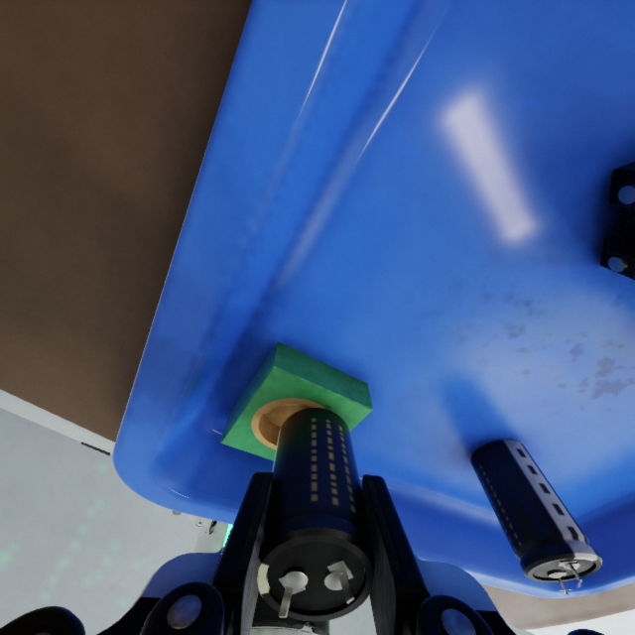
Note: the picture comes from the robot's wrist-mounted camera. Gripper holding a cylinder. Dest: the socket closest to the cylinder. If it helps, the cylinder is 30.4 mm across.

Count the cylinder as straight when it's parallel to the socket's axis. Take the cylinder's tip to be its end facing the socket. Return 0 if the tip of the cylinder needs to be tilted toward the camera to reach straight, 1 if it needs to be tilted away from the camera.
0
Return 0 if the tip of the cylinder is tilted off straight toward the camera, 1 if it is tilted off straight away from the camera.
1
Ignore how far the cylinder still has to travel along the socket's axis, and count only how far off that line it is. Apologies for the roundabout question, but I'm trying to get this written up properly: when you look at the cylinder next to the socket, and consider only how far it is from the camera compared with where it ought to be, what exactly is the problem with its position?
It's too close to the camera
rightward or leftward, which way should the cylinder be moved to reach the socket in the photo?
leftward
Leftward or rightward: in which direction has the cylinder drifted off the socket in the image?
Rightward
